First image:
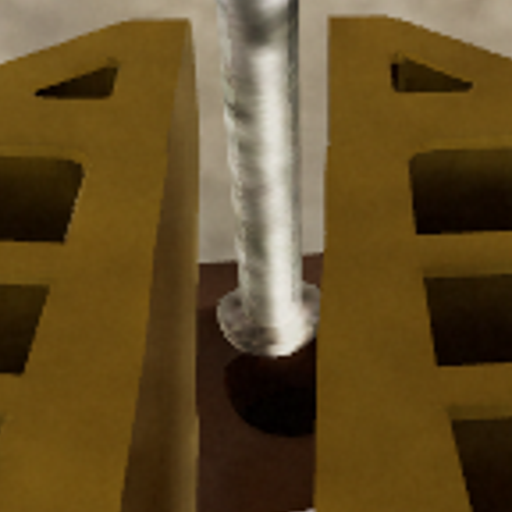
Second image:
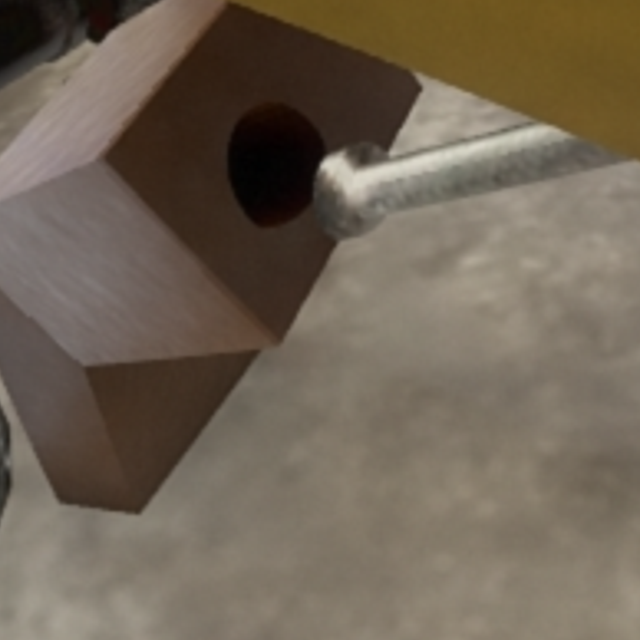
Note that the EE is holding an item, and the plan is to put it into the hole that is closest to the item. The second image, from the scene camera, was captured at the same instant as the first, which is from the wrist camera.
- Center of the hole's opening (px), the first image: [295, 386]
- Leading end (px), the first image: [273, 323]
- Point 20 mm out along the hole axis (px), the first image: [288, 308]
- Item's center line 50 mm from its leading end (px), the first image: [259, 18]
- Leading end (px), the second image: [342, 192]
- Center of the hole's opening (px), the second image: [275, 162]
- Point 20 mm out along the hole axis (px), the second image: [448, 104]
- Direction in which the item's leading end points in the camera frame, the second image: [-0.66, 0.20, 0.72]
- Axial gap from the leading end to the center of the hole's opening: 0.0033 m
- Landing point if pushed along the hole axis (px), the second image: [317, 198]
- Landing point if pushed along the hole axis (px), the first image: [274, 335]
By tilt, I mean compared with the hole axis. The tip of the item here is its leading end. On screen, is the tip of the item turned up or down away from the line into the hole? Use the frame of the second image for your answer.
up
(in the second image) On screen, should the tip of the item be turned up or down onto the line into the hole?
down
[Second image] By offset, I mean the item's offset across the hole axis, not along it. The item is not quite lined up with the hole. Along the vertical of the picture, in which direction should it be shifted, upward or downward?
Upward
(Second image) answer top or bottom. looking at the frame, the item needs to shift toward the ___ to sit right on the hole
top
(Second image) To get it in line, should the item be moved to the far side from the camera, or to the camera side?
To the camera side, 3.6 mm.
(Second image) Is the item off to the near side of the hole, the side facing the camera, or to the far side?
far
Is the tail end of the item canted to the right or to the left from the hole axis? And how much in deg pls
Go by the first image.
Right, 1°
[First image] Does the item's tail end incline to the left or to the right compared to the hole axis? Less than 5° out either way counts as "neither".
neither
